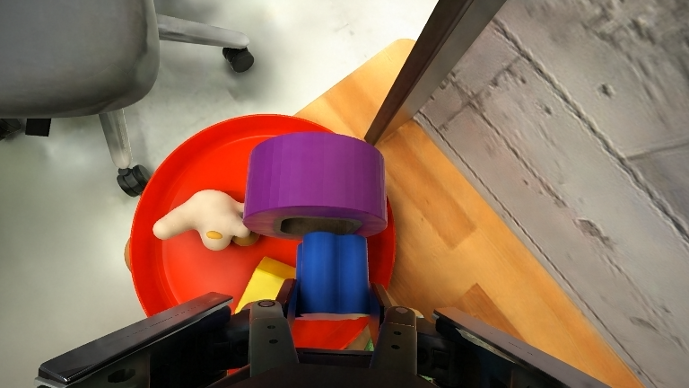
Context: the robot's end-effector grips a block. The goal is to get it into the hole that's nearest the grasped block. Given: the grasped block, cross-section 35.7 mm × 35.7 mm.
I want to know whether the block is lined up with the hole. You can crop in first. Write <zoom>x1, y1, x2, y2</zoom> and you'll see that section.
<zoom>230, 180, 420, 370</zoom>
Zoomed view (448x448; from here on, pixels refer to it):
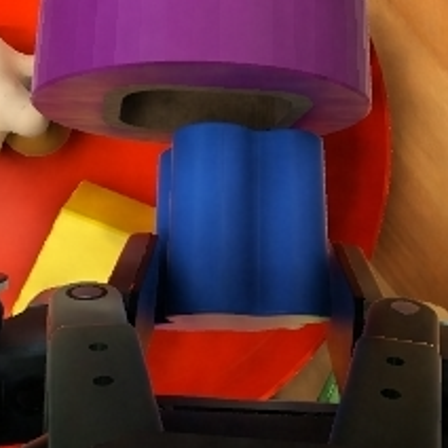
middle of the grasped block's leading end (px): (239, 148)
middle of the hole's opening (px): (203, 113)
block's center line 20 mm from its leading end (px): (238, 232)
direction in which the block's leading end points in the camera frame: [-0.02, -0.90, 0.44]
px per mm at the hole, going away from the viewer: 1.0
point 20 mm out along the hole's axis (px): (201, 203)
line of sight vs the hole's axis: 76 degrees
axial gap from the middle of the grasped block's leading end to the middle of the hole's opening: 5 mm
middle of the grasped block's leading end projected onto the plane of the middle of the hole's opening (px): (239, 128)
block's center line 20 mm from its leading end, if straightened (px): (237, 233)
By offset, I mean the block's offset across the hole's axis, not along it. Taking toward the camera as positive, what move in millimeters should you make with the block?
15 mm
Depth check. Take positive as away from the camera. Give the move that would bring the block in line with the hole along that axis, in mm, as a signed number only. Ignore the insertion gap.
-15
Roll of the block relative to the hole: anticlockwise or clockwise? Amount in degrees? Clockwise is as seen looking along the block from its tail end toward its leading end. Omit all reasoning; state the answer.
6 degrees clockwise
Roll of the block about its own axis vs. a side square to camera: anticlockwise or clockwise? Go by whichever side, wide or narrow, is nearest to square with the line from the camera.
clockwise
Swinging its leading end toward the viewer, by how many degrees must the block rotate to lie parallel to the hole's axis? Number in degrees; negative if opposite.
7
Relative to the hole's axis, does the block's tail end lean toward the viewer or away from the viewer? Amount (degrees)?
7 degrees toward
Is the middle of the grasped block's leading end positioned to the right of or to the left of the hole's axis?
right
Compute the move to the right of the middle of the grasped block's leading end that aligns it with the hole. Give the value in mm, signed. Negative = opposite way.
-8
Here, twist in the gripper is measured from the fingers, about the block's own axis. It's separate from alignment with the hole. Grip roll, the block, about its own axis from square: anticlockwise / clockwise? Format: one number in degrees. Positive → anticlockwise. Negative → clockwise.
-15
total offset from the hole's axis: 17 mm
